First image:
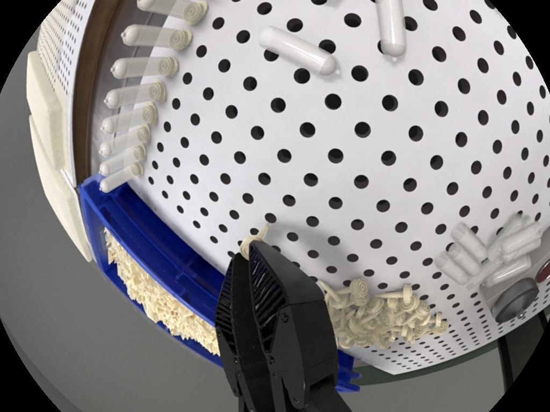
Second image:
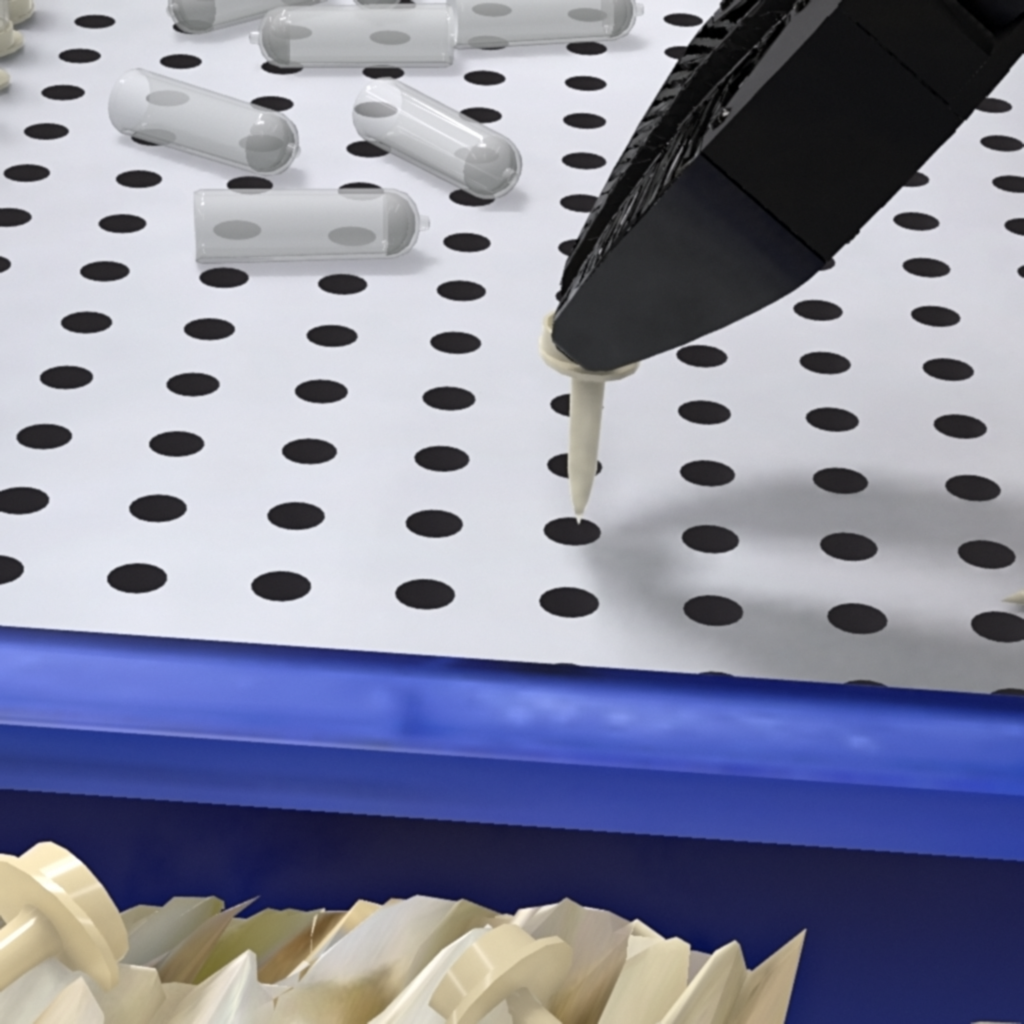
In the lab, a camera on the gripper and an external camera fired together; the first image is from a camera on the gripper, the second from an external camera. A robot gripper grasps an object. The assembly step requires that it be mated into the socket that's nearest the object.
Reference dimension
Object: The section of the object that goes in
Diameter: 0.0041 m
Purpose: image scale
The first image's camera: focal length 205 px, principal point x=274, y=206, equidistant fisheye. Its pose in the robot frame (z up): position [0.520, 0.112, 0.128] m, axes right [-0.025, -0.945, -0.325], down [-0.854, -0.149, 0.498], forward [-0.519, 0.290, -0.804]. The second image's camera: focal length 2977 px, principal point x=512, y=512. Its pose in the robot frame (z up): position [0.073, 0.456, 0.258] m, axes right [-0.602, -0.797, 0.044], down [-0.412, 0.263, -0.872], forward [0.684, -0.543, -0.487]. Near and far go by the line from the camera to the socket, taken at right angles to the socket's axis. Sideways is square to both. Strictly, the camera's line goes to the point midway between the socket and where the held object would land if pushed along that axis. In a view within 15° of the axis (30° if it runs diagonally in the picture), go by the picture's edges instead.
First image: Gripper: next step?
Swing the object's back end 3° away from the camera, pivoting on its leading end. Shift the object 2.7 mm toward the camera. Then guide it straight in.
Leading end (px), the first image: x=268, y=222
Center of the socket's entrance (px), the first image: x=270, y=218
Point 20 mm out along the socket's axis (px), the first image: x=261, y=232
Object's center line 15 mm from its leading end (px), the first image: x=262, y=232
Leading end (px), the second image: x=578, y=524
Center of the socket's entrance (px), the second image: x=572, y=531
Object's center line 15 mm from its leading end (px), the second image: x=583, y=447
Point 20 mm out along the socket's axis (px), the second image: x=578, y=431
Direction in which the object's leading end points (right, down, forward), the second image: [-0.05, 0.90, 0.44]
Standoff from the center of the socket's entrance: 2.8 mm
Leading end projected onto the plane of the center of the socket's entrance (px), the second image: x=577, y=538
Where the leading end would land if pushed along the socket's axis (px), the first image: x=269, y=220
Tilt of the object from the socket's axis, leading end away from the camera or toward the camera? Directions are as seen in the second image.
Toward
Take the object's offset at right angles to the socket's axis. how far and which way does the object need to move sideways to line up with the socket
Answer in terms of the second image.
1.0 mm left
